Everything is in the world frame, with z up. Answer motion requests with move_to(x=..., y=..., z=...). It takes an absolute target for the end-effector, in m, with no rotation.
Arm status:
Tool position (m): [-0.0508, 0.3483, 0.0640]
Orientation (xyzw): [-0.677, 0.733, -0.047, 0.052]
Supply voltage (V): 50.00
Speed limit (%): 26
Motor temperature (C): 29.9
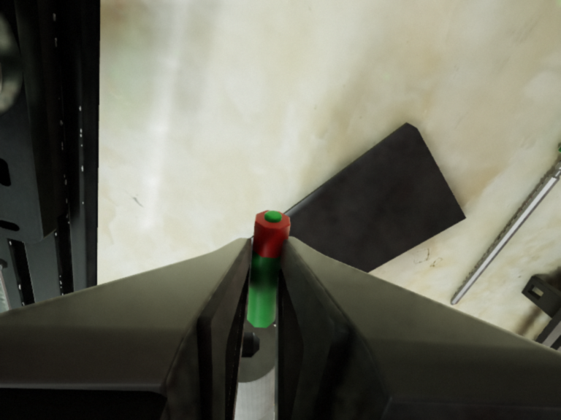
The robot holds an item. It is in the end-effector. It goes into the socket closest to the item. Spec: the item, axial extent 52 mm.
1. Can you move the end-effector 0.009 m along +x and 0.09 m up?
move_to(x=-0.0418, y=0.3483, z=0.1540)
